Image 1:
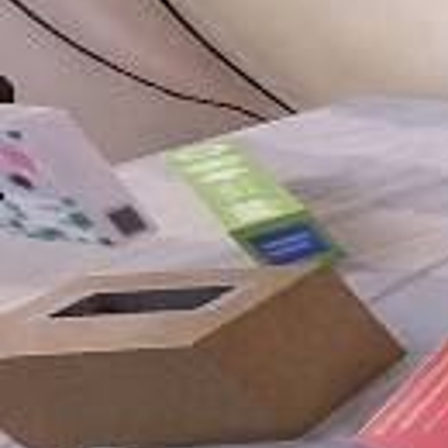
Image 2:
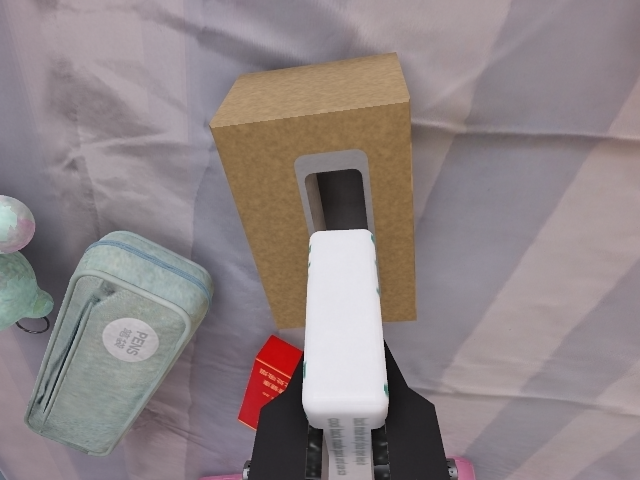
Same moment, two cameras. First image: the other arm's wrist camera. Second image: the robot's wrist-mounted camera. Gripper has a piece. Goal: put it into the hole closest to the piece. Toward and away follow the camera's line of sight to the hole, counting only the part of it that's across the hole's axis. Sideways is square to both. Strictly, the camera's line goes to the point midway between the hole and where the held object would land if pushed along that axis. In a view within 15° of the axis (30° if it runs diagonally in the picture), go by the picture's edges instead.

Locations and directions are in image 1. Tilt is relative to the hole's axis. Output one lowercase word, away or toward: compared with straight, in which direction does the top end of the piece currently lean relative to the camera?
toward
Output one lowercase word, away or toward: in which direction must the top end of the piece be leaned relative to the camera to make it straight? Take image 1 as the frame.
away
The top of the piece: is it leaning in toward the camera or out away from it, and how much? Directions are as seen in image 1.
In toward the camera, 7 degrees
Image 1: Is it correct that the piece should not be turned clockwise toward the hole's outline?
Yes
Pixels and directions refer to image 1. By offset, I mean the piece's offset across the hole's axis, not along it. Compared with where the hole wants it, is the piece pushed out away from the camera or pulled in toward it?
Pushed out
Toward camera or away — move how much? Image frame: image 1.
4 mm toward the camera.
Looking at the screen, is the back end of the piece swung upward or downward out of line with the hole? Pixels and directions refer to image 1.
upward
